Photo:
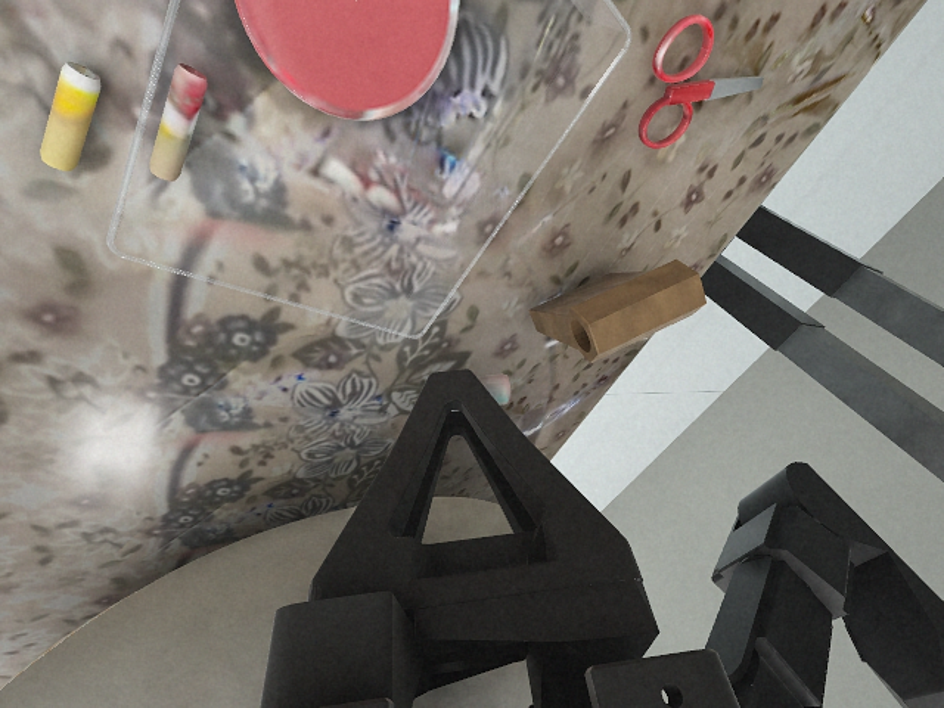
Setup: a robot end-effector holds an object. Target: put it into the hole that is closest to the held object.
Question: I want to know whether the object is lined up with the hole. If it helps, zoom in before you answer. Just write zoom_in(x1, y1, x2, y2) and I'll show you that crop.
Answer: zoom_in(450, 270, 630, 450)
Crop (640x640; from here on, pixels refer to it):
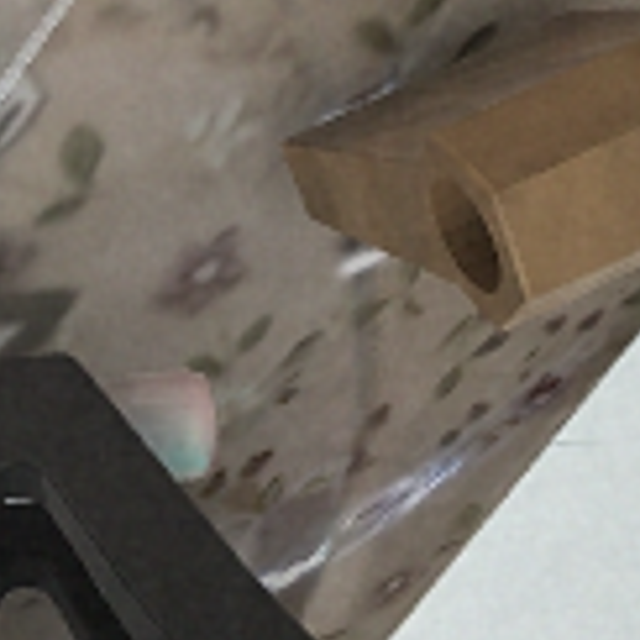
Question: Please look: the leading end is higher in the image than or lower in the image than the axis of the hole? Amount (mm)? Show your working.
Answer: Leading end at [208, 421], hole at [465, 235]
Gap along the axis ≈ 28.9 mm
Pushed straight in, it lands at [466, 299]
Its miss has a component of 58.8 px toward the bottom of the picture
Scale that way ≈ 10.27 px/mm
Offset = 58.8 / 10.27 = 5.7 mm
=> Lower, 5.7 mm
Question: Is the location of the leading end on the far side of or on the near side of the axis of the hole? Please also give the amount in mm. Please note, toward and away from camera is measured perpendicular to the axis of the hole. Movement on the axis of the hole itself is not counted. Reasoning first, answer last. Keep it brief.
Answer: Leading end at [208, 421], hole at [465, 235]
Gap along the axis ≈ 28.9 mm
Pushed straight in, it lands at [466, 299]
Its miss has a component of 27.0 px to the far side
Scale that way ≈ 3.51 px/mm
Offset = 27.0 / 3.51 = 7.7 mm
=> Far side, 7.7 mm
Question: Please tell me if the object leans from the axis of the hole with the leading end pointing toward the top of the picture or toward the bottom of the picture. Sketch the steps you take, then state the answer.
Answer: Leading end at [208, 421]
10 mm back along its center line: [107, 434]
If it were straight, that would be at [116, 464]
The difference has a component of 31.4 px toward the top of the picture
At about 10.31 px/mm, that's 31.4 / 10.31 = 3.0 mm
Its tail end leans asin(3.0 / 10) = 17° that way, so its leading end points toward the bottom of the picture
=> Down
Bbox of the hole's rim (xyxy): [431, 175, 501, 293]
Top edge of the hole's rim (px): [436, 176]
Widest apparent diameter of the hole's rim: 129 px
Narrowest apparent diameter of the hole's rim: 45 px
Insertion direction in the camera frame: [0.90, -0.41, 0.11]
